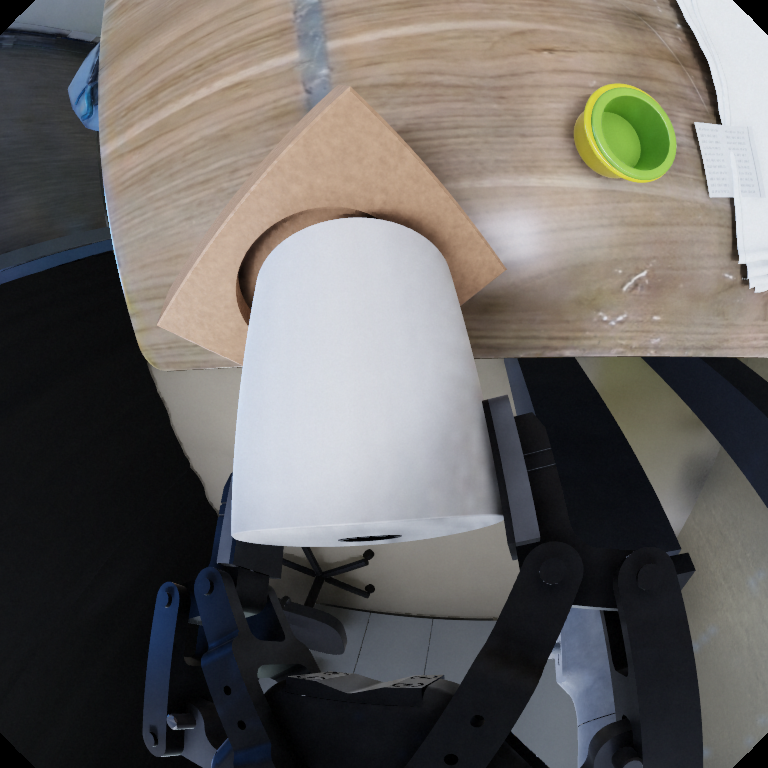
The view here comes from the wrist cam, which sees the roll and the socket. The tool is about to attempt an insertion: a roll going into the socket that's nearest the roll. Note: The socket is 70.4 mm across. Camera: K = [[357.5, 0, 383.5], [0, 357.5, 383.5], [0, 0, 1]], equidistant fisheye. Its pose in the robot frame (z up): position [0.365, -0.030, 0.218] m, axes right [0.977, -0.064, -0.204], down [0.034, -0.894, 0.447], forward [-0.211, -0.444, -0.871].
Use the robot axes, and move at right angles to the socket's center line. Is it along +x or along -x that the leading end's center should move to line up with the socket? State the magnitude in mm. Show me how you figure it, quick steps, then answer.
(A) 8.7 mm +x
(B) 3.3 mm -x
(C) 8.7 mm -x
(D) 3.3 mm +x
Move right ≈ -9.4 mm, along [0.92, 0.16, -0.36]
Move farther from the camera ≈ 3.5 mm, along [-0.01, -0.90, -0.44]
x: -9.4 × 0.92 + 3.5 × -0.01 = -8.7 mm
Answer: C
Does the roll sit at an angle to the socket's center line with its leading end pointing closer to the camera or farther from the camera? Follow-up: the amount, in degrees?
10 degrees closer
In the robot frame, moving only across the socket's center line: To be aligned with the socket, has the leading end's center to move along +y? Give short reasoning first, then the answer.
Move right ≈ -9.4 mm, along [0.92, 0.16, -0.36]
Move farther from the camera ≈ 3.5 mm, along [-0.01, -0.90, -0.44]
y: -9.4 × 0.16 + 3.5 × -0.9 = -4.7 mm
Answer: No
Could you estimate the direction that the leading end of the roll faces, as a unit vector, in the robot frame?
[-0.21, 0.58, -0.79]
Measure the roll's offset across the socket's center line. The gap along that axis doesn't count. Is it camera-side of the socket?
Yes.
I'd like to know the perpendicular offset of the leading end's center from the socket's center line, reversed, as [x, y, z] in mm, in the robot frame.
[-8.7, -4.7, 1.9]
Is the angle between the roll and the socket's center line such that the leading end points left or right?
Right
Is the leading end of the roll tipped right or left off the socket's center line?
Right
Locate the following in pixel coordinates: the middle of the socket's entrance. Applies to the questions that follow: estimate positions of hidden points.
(326, 291)
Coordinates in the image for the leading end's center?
(354, 297)
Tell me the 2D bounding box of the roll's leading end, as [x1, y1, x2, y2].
[256, 217, 450, 351]
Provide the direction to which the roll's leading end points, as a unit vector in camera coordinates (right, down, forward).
[-0.09, -0.88, 0.48]
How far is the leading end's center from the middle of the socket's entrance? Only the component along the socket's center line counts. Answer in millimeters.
13.5 mm
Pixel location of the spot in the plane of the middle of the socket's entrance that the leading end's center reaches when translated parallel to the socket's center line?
(347, 277)
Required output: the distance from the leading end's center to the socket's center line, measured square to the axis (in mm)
10.0
